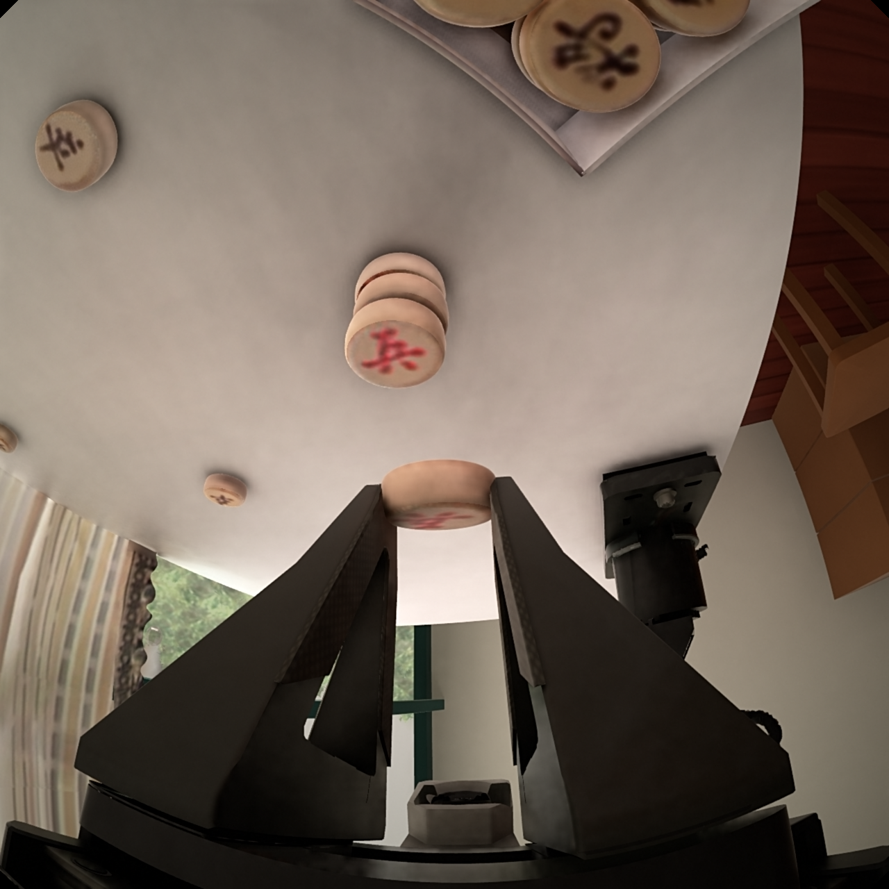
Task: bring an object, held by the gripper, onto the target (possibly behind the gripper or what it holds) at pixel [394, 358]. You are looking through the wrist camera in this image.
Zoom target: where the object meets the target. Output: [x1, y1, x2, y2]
[290, 270, 650, 630]
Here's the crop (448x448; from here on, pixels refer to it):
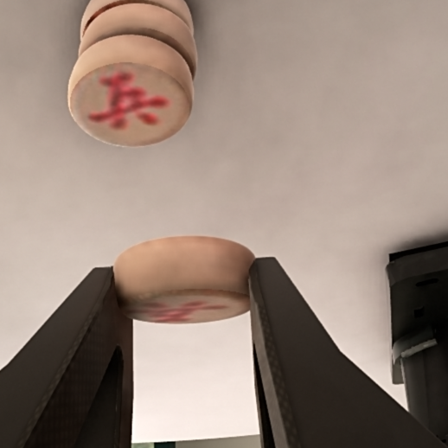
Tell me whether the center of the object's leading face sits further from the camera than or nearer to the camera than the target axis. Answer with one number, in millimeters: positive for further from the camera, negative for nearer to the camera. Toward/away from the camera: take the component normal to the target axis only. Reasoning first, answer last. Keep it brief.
Leading end at (184, 258), target at (129, 110)
Gap along the axis ≈ 30.6 mm
Pushed straight on, it lands at (183, 133)
Its miss has a component of 21.5 px further from the camera
Scale that way ≈ 3.22 px/mm
Offset = 21.5 / 3.22 = 6.7 mm
So: +6.7
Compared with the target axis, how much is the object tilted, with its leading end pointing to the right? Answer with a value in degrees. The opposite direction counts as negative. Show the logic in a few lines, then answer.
Leading end at (184, 258)
10 mm back along its center line: (186, 311)
If it were straight, that would be at (185, 308)
The difference has a component of 2.3 px to the right
At about 5.65 px/mm, that's 2.3 / 5.65 = 0.4 mm
Its rear end leans asin(0.4 / 10) = 2° that way, so its leading end points to the left
So: -2
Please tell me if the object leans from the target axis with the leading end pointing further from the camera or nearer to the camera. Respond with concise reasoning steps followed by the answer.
If it were straight, the object would be seen about 61° from end-on
It's seen about 71° from end-on
Its rear end leans 71 - 61 = 10° further from the camera, so its leading end points nearer to the camera
So: Nearer
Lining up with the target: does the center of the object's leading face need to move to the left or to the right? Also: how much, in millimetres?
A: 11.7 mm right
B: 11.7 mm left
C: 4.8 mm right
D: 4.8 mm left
B
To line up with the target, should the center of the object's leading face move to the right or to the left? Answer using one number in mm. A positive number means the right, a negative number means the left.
-11.7
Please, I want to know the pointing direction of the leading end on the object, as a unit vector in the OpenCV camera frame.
[-0.04, -0.92, 0.40]
